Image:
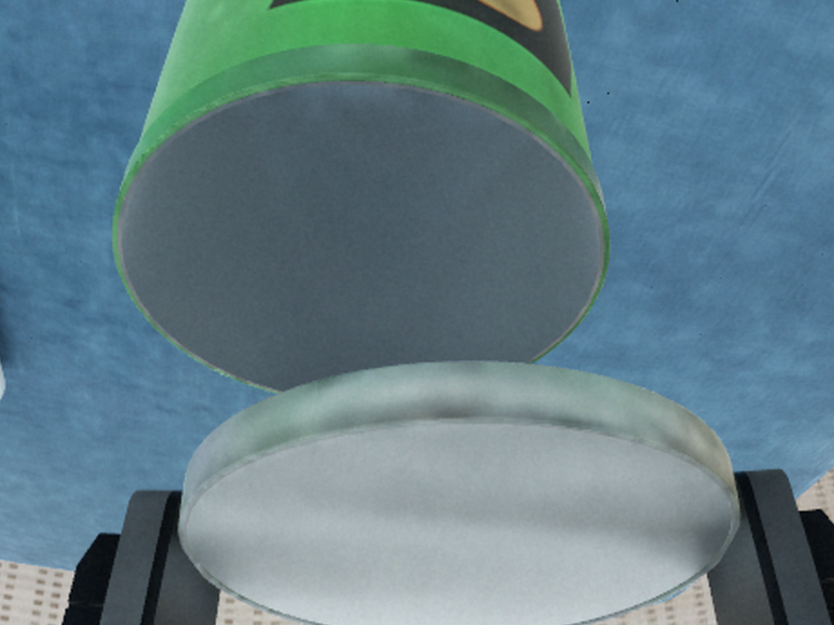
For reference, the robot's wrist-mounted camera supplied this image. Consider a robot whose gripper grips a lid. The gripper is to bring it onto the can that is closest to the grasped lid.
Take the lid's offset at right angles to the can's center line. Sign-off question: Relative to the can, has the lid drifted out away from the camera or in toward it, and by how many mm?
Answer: Out away from the camera, 12.1 mm
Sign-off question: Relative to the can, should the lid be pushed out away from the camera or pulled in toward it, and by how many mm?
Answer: In toward the camera, 12.1 mm
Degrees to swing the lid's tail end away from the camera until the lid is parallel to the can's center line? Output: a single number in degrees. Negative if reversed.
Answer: 0
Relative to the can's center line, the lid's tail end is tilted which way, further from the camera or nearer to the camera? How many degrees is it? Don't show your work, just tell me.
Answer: 0 deg
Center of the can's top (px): (359, 275)
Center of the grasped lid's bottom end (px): (459, 513)
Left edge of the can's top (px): (117, 276)
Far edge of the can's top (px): (368, 407)
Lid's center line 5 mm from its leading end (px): (460, 549)
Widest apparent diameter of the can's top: 500 px
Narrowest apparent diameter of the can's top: 330 px
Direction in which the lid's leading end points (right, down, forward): [-0.04, -0.80, 0.60]
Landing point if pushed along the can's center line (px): (451, 328)
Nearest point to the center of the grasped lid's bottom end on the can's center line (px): (352, 470)
